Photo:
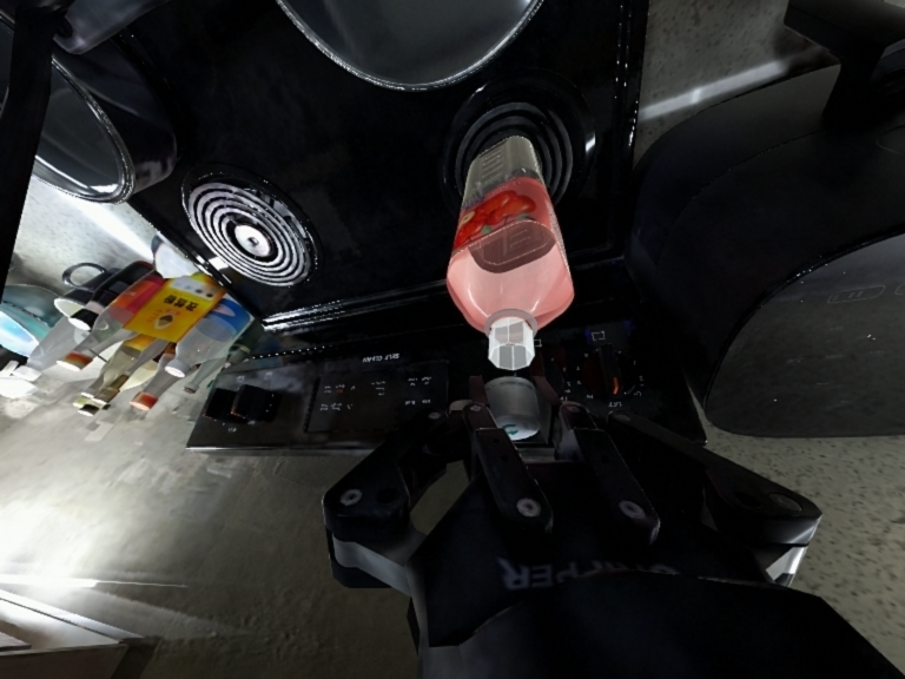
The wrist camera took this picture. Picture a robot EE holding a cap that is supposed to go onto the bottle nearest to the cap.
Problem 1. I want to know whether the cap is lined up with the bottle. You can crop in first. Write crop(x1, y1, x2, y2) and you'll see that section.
crop(430, 330, 590, 490)
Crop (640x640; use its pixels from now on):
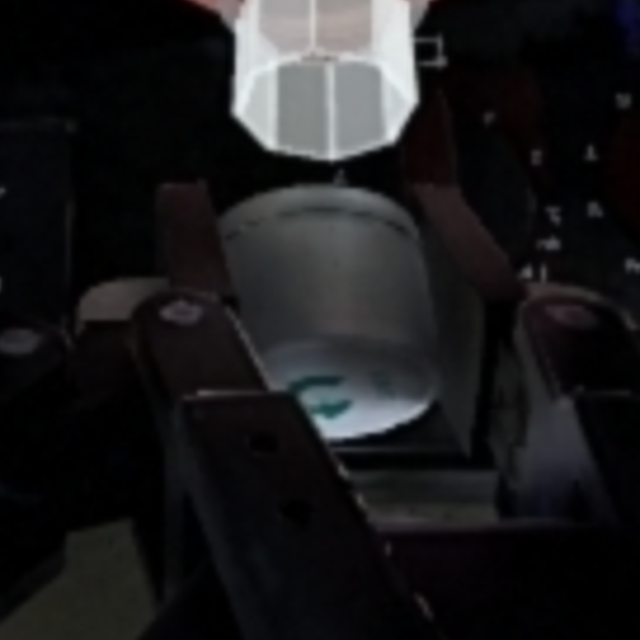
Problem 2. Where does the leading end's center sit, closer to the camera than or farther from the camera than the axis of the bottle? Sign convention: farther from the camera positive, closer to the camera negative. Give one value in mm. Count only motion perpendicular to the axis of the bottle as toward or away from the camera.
14.7
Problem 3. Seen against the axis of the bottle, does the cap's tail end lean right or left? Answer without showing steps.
right
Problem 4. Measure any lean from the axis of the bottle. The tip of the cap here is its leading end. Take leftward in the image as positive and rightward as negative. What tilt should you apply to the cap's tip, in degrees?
-6.7°
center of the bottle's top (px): (322, 108)
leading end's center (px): (308, 245)
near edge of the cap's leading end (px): (306, 182)
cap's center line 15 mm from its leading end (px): (322, 338)
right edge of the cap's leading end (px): (418, 236)
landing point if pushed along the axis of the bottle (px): (307, 167)
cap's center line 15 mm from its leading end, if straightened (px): (310, 339)
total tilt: 6.7°
